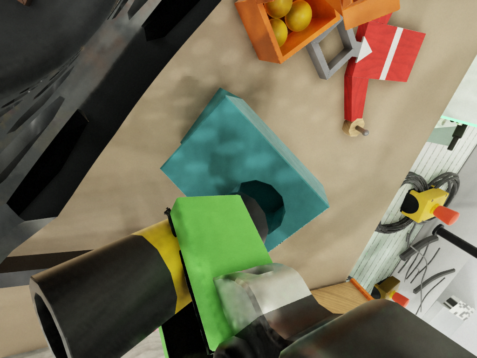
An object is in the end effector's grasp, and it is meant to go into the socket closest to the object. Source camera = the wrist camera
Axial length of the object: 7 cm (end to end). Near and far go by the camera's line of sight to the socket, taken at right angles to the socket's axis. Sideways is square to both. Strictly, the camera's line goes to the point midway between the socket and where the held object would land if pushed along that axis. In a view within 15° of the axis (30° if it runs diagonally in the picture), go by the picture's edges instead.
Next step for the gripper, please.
Tilt the object's tail end 22° to the right and 12° nearer to the camera, pivoting on its leading end. Shift the object 2.7 mm to the right and 4.0 mm nearer to the camera. Then push it straight in.
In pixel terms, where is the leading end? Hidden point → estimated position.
(242, 221)
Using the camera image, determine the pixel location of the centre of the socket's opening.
(255, 208)
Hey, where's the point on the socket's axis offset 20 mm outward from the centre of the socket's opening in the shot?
(246, 227)
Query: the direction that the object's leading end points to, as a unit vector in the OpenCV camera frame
[0.61, -0.23, 0.76]
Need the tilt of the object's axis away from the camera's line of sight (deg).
44°
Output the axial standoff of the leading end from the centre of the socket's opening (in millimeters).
8.7 mm
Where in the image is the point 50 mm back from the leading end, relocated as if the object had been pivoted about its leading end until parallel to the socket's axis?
(197, 303)
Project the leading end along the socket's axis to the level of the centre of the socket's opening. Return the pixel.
(246, 213)
